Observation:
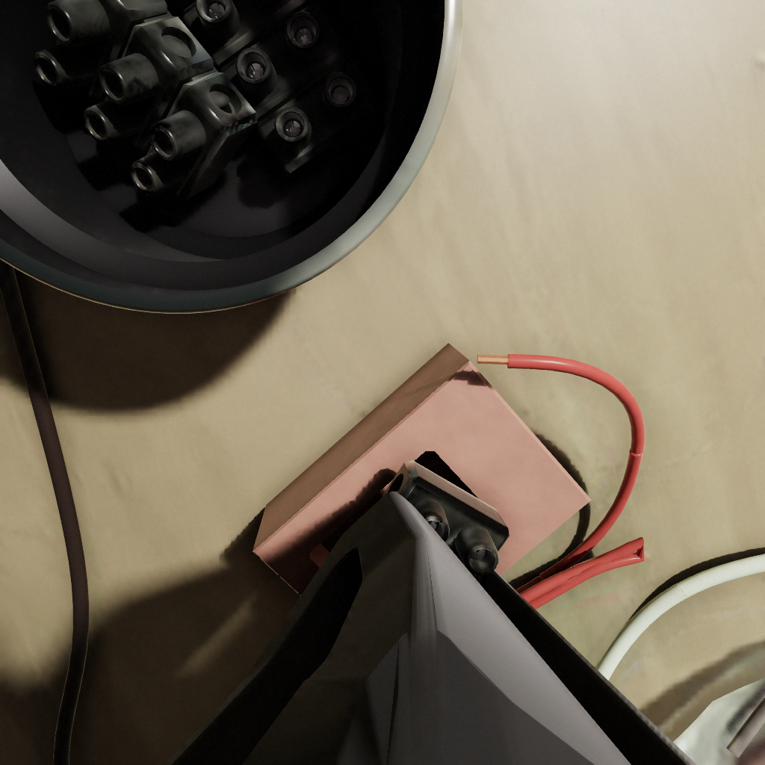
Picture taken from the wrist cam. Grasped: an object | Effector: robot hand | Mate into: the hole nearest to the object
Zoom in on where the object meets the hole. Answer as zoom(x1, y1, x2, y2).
zoom(130, 310, 530, 710)
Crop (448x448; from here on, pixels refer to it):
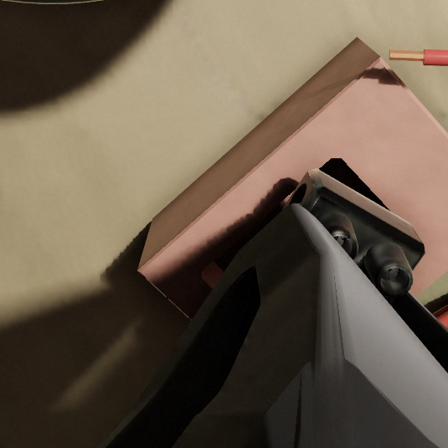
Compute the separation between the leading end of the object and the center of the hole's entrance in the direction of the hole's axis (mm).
7
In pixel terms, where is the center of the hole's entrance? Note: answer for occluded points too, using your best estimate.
(309,257)
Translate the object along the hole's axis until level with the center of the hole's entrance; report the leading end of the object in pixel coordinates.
(307,249)
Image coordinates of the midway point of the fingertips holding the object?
(326,273)
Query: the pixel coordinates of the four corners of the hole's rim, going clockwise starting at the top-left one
(197,274), (336,153), (418,241), (283,355)
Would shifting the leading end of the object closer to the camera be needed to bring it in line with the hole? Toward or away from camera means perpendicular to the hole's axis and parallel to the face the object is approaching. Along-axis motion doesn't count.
no
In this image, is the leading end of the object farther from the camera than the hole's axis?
no
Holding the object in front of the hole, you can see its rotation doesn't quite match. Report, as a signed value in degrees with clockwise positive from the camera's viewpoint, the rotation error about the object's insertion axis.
-16 degrees
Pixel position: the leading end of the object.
(312,267)
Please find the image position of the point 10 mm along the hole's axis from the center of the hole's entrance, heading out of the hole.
(315,286)
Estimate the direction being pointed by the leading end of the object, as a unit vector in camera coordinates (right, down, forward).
[-0.08, -0.22, 0.97]
